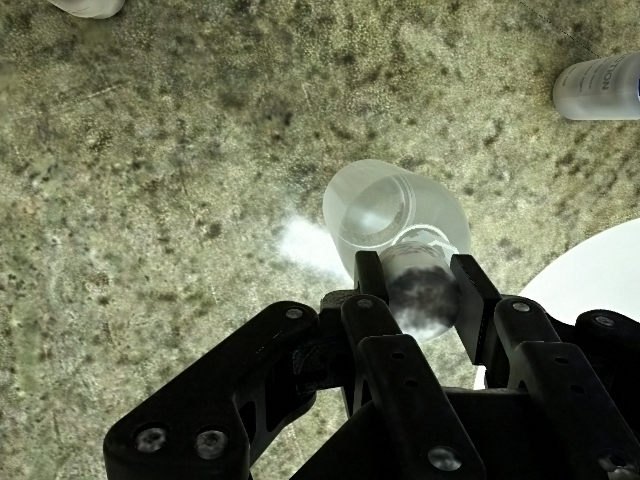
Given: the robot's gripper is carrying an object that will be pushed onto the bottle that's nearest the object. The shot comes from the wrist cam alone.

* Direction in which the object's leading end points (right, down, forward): [0.01, -0.35, 0.94]
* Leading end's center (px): (409, 277)
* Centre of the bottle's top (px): (434, 269)
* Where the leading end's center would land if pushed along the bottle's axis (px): (402, 270)
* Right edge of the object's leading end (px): (448, 278)

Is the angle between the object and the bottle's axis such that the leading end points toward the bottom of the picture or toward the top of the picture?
Up

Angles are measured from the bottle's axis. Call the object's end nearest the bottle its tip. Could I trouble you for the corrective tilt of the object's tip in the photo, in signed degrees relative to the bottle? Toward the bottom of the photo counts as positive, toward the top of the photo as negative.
+8°

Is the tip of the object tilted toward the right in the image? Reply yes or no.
yes

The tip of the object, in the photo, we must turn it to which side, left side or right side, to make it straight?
left
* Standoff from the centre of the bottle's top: 10.1 mm
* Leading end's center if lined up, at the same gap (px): (442, 277)
